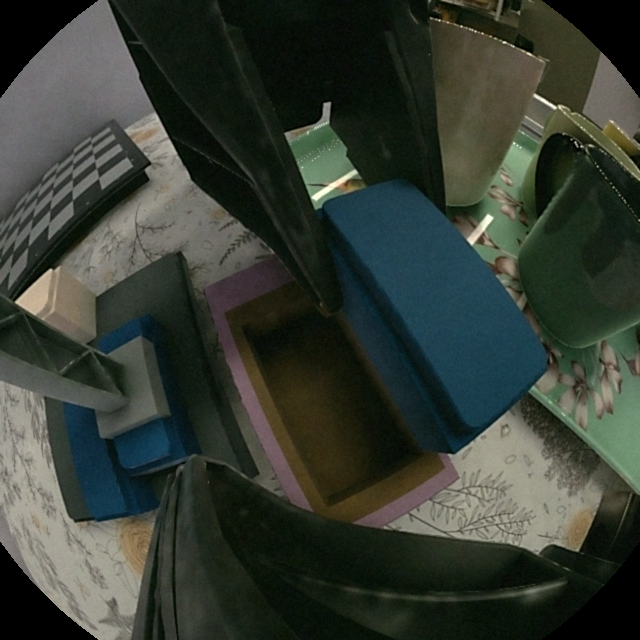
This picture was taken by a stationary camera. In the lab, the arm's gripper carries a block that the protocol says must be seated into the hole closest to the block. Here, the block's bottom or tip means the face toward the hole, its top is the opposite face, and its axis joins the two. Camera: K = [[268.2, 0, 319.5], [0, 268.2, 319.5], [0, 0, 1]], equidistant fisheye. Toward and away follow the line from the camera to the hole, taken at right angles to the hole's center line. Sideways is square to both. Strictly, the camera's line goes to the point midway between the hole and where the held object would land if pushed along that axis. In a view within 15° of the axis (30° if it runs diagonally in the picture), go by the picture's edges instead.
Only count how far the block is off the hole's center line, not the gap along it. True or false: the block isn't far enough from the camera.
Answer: False

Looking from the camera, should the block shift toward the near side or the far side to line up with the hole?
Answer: Near side

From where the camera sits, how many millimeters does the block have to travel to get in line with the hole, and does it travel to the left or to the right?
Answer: 11.7 mm, to the left

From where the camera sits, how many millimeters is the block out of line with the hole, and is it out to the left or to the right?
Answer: 11.7 mm, to the right

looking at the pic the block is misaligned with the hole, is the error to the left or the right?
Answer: to the right
